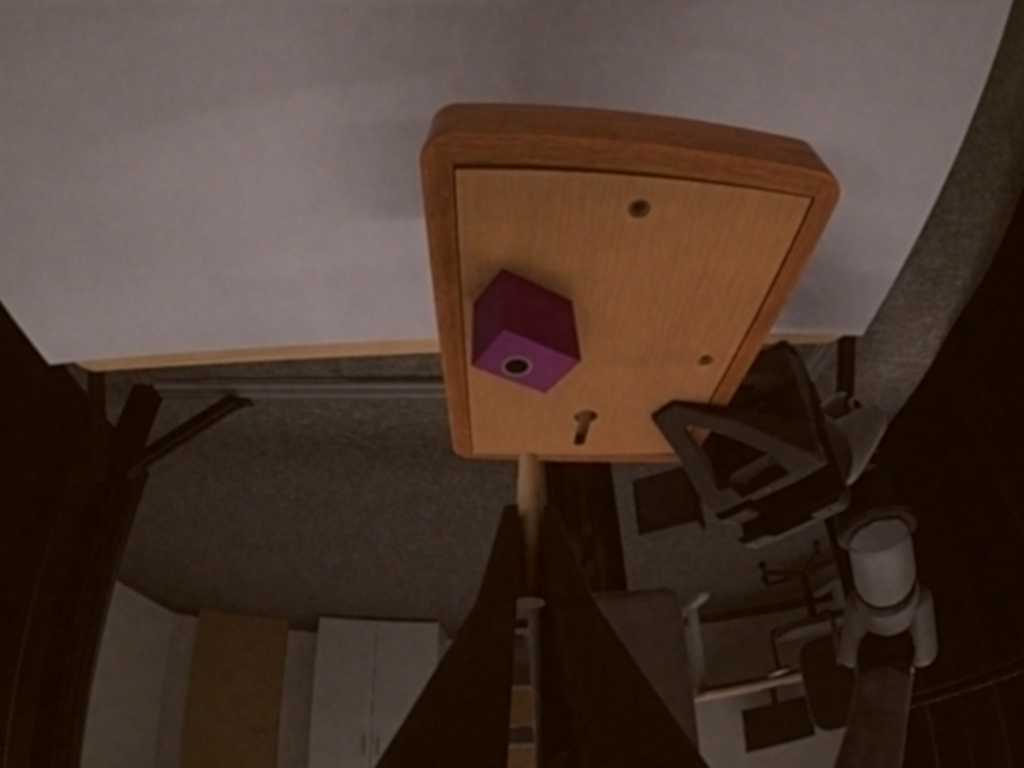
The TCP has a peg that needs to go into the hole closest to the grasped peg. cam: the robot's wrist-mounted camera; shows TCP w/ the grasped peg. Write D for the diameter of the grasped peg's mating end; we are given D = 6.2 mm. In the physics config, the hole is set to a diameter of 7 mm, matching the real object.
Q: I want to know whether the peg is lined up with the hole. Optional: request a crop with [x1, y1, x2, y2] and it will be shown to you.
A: [420, 340, 670, 590]
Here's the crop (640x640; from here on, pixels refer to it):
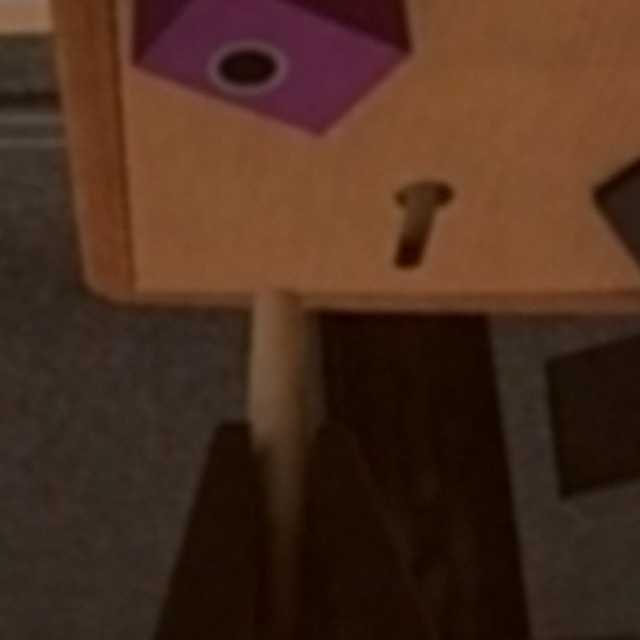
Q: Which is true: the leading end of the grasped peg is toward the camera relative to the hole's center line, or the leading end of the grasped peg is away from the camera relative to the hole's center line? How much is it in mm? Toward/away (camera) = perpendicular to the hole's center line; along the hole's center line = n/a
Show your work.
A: Leading end at (278, 301), hole at (247, 68)
Gap along the axis ≈ 26.8 mm
Pushed straight in, it lands at (267, 100)
Its miss has a component of 32.9 px away from the camera
Scale that way ≈ 5.51 px/mm
Offset = 32.9 / 5.51 = 6.0 mm
Answer: away, 6.0 mm
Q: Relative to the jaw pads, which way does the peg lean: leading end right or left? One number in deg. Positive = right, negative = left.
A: 0
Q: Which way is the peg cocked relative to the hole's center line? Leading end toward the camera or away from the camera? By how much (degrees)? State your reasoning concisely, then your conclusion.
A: Leading end at (278, 301)
30 mm back along its center line: (277, 566)
If it were straight, that would be at (293, 574)
The difference has a component of 7.6 px toward the camera
At about 3.33 px/mm, that's 7.6 / 3.33 = 2.3 mm
Its rear end leans asin(2.3 / 30) = 4° that way, so its leading end points away from the camera
Answer: away, 4 degrees
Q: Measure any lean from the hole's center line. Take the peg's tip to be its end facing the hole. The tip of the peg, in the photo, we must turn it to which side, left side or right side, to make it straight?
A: left
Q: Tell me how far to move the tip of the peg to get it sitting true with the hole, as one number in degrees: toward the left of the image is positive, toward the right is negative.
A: 3°
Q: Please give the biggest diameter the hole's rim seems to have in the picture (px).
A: 62 px
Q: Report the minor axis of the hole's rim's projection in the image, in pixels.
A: 40 px
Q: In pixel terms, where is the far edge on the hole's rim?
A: (248, 87)
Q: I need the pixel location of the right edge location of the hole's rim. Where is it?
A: (278, 66)
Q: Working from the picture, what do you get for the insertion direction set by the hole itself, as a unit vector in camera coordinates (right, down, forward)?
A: [-0.03, -0.79, 0.61]
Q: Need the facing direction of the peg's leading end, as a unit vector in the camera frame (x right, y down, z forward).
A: [0.02, -0.74, 0.67]
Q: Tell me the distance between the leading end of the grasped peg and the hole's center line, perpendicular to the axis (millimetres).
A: 6.3 mm
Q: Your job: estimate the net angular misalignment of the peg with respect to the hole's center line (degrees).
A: 5 degrees
